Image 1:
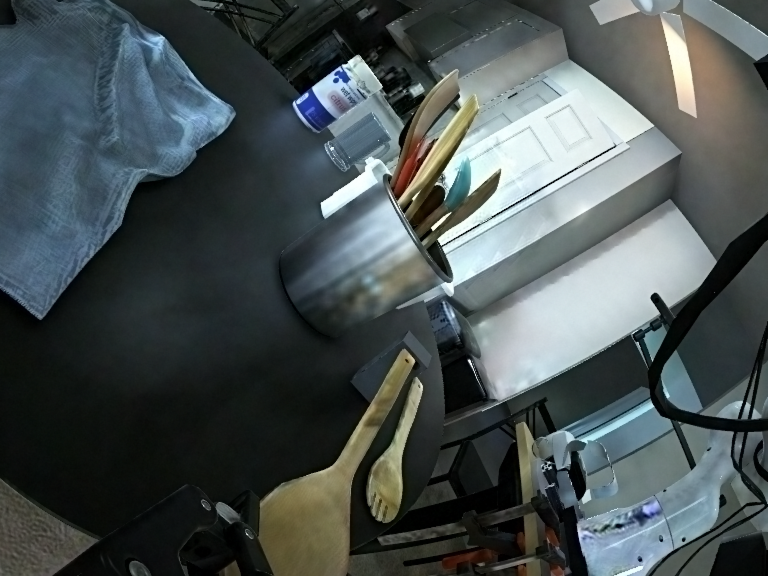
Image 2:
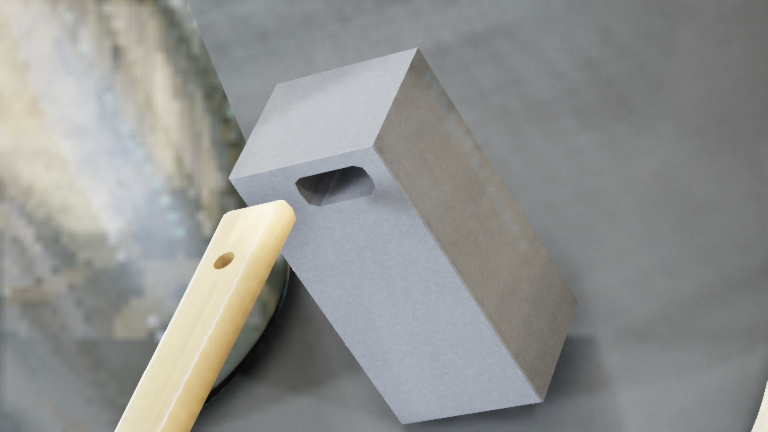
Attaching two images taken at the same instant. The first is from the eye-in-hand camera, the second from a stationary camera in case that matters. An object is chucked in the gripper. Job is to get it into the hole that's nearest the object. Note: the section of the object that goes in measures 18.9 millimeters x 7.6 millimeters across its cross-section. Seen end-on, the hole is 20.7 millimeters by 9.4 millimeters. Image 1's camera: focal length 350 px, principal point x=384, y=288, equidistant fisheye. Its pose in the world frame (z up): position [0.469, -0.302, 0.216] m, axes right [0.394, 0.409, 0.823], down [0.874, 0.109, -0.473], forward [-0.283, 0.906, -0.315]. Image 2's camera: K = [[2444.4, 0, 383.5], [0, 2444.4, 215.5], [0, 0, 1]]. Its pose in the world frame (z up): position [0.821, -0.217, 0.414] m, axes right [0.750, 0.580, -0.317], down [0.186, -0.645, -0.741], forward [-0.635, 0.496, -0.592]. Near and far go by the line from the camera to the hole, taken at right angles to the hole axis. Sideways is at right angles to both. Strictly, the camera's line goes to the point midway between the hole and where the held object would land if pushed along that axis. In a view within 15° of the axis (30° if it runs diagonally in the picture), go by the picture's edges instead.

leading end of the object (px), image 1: x=408, y=355
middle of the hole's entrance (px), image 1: x=412, y=362
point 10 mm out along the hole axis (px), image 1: x=410, y=365
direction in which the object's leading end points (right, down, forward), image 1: [0.25, -0.18, 0.95]
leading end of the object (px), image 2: x=262, y=212
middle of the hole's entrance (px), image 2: x=335, y=186
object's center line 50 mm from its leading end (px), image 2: x=184, y=364
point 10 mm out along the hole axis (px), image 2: x=322, y=214
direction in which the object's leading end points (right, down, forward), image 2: [0.31, -0.67, 0.68]
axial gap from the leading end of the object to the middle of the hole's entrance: 14.0 mm
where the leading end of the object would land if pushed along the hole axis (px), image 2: x=281, y=173
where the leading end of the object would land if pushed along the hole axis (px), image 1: x=410, y=351
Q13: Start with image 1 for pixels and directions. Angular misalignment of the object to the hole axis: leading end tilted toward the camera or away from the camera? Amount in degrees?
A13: away, 1°
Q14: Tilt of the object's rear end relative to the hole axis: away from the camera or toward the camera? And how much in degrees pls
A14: toward, 1°
